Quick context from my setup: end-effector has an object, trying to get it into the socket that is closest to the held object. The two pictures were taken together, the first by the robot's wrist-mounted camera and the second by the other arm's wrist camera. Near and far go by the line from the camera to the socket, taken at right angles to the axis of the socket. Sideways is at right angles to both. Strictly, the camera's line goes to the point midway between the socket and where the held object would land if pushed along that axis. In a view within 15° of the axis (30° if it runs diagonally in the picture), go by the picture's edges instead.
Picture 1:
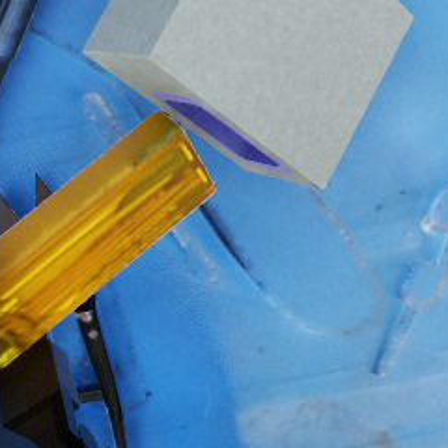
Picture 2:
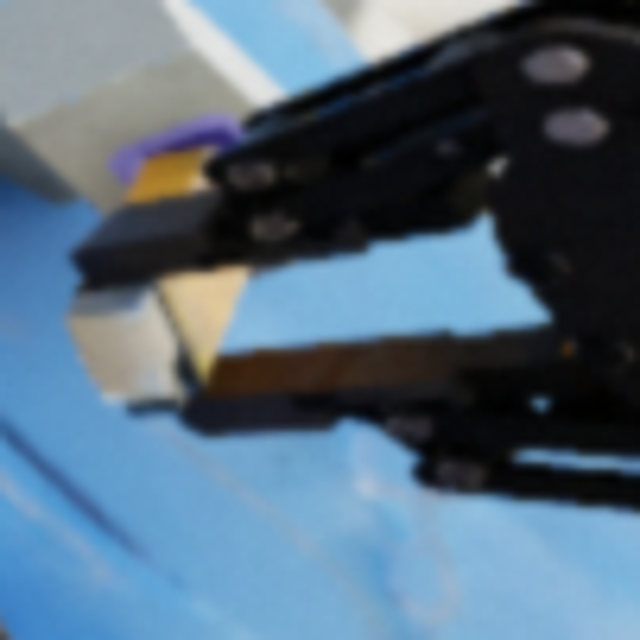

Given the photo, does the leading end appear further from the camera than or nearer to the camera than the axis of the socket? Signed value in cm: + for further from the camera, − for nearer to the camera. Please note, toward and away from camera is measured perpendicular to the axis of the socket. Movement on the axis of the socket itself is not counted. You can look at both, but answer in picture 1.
-0.08

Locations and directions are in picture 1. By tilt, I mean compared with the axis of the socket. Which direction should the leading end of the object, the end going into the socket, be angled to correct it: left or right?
left

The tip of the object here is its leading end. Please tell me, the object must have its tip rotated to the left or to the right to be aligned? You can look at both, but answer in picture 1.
To the left.

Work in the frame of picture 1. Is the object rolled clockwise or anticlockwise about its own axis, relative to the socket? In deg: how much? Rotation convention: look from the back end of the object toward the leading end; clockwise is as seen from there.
Clockwise, 13°

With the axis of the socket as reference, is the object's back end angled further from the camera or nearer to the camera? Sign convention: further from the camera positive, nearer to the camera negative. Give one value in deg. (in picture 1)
-2

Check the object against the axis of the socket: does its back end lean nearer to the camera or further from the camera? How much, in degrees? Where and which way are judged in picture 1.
Nearer, 2°

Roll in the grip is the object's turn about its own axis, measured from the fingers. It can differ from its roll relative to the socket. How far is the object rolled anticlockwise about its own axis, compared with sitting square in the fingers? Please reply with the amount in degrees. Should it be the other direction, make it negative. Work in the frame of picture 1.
-8
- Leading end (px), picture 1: (190, 149)
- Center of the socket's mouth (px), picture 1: (222, 134)
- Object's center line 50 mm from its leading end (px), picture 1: (18, 290)
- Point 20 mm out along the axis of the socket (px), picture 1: (182, 209)
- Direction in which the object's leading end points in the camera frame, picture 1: [0.76, -0.63, 0.14]
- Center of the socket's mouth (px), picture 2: (219, 190)
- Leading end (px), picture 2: (202, 199)
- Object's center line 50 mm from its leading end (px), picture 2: (157, 299)
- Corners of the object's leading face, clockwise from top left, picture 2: (143, 155), (217, 142), (263, 244), (187, 254)
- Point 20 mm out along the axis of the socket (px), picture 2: (253, 244)
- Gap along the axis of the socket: 0.70 cm
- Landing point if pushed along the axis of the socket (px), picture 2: (191, 180)
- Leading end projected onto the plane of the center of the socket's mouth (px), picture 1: (204, 123)
